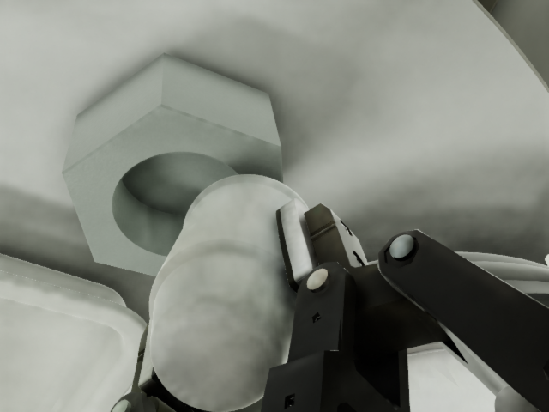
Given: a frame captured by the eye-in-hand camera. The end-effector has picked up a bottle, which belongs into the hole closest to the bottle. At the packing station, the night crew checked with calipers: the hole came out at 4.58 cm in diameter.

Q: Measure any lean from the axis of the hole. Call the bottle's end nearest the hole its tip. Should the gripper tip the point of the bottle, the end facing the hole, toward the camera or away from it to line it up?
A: Toward the camera
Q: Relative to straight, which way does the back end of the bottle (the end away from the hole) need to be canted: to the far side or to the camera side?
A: Far side
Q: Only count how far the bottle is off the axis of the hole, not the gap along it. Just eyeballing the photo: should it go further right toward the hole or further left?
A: It should go further left.
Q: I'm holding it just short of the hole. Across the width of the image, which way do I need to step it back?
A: To the left.
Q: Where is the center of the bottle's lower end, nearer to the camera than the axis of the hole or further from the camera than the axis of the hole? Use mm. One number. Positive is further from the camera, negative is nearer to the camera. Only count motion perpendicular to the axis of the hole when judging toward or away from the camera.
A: 4.5
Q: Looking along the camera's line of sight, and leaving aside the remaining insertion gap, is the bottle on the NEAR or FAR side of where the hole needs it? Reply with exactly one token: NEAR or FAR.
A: FAR
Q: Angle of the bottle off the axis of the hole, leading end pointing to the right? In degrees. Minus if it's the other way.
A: 11
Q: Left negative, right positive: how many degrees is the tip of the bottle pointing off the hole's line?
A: 11°
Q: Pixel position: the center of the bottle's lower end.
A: [250, 237]
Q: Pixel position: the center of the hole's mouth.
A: [182, 208]
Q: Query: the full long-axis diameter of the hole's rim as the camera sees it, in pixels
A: 139 px
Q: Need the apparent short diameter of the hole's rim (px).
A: 105 px
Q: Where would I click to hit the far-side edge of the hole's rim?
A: [188, 257]
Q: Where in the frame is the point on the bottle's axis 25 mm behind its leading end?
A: [240, 270]
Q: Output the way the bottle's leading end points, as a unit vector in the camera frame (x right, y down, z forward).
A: [0.07, -0.32, 0.95]
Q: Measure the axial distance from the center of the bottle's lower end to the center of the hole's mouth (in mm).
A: 12.0 mm
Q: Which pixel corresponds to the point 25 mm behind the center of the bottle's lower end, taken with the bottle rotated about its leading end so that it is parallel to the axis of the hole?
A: [258, 295]
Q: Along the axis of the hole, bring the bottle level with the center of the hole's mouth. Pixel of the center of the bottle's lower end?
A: [247, 214]
